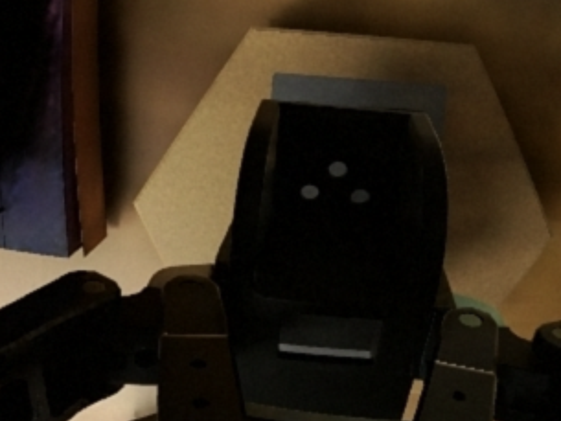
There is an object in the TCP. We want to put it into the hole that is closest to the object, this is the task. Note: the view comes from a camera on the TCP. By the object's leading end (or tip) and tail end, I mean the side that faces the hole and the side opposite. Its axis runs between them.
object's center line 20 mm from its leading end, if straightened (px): (328, 261)
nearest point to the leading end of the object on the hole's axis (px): (349, 255)
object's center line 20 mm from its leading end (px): (327, 277)
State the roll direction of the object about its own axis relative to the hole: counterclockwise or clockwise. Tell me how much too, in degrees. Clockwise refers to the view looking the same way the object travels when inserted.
1° clockwise
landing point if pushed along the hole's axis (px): (329, 213)
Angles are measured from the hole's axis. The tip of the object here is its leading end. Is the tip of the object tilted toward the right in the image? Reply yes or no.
yes
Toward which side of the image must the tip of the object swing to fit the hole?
Left
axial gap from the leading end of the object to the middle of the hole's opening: 29.1 mm
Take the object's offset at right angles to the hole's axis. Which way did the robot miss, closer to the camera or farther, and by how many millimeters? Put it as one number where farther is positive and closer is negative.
-5.5 mm
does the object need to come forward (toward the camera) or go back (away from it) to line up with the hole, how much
back, 5.5 mm
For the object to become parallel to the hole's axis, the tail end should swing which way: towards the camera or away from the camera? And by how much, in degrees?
13° towards
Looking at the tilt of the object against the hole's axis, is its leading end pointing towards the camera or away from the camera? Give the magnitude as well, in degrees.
13° towards
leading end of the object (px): (329, 238)
